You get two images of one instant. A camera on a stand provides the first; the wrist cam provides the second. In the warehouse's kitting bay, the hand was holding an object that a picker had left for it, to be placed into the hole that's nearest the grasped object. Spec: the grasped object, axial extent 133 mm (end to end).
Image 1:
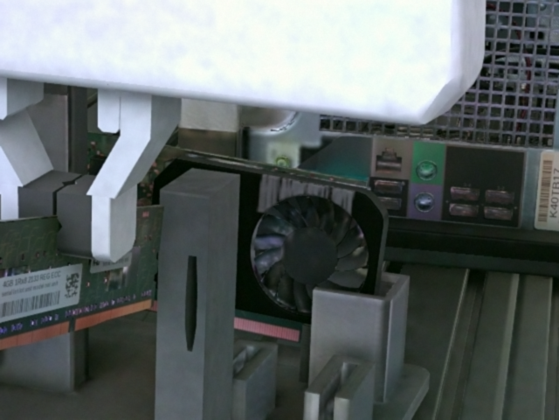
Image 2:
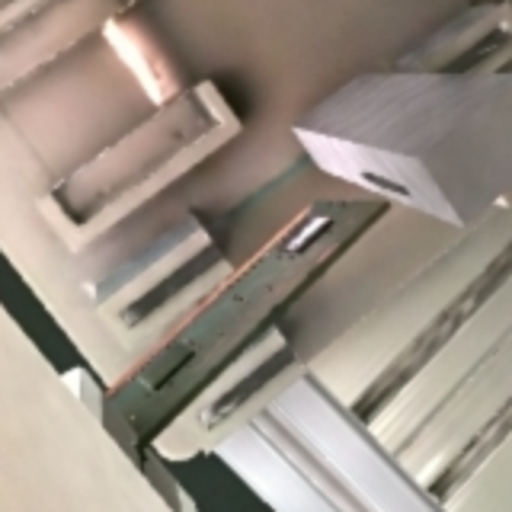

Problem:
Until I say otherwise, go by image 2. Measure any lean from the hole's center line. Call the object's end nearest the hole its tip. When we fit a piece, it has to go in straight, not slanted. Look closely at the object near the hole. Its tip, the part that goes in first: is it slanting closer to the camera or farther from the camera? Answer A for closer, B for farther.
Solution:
B
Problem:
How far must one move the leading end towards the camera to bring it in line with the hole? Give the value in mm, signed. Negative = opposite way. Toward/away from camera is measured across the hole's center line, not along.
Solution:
-20
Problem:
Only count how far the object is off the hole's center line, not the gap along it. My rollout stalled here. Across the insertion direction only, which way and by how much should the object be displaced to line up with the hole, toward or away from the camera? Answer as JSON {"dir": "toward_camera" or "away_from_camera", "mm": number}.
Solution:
{"dir": "away_from_camera", "mm": 20}
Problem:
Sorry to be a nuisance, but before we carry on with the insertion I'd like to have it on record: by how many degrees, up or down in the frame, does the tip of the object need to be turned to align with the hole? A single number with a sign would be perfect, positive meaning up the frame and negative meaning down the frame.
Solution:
-5°
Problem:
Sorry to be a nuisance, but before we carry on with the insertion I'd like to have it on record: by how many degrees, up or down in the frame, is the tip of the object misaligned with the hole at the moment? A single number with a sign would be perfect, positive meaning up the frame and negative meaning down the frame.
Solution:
+5°
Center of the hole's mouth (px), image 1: (191, 304)
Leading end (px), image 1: (156, 255)
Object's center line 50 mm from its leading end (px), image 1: (91, 268)
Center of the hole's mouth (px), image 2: (382, 182)
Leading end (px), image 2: (350, 202)
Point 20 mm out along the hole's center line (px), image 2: (314, 235)
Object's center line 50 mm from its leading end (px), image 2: (161, 380)
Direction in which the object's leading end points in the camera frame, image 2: [0.71, -0.58, 0.40]
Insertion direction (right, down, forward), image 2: [0.80, -0.58, 0.18]
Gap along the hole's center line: 12 mm
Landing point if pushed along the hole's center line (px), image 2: (395, 167)
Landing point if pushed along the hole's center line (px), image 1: (172, 244)
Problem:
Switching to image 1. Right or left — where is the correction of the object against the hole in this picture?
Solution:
Right
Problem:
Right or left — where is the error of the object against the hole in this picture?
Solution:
Left
